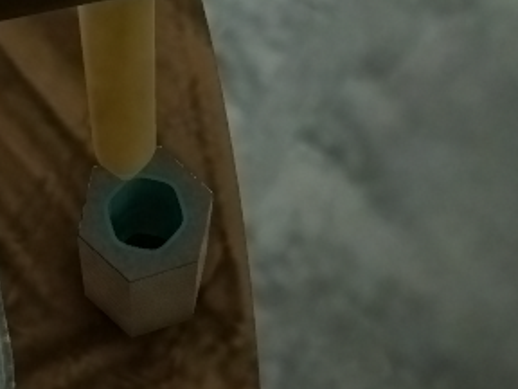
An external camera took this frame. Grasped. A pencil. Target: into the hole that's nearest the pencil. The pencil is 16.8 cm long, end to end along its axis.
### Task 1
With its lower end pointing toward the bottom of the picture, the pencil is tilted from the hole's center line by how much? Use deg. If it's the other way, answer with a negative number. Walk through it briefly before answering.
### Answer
Lower end at (126, 176)
50 mm back along its center line: (119, 72)
If it were straight, that would be at (122, 74)
The difference has a component of 2.3 px toward the top of the picture
At about 9.35 px/mm, that's 2.3 / 9.35 = 0.2 mm
Its tail end leans asin(0.2 / 50) = 0° that way
Answer: 0
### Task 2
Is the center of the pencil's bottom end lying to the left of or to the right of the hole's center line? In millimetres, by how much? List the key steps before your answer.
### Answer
Lower end at (126, 176), hole at (145, 213)
Gap along the axis ≈ 7.2 mm
Pushed straight in, it lands at (126, 189)
Its miss has a component of 18.8 px to the left
Scale that way ≈ 8.02 px/mm
Offset = 18.8 / 8.02 = 2.3 mm
Answer: left, 2.3 mm
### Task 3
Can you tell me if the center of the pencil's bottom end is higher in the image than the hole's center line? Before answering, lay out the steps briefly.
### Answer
Lower end at (126, 176), hole at (145, 213)
Gap along the axis ≈ 7.2 mm
Pushed straight in, it lands at (126, 189)
Its miss has a component of 24.2 px toward the top of the picture
Scale that way ≈ 7.88 px/mm
Offset = 24.2 / 7.88 = 3.1 mm
Answer: yes
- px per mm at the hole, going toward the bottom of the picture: 7.9
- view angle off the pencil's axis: 12°
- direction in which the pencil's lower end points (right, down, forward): [0.02, 0.25, 0.97]
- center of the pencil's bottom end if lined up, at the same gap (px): (145, 201)
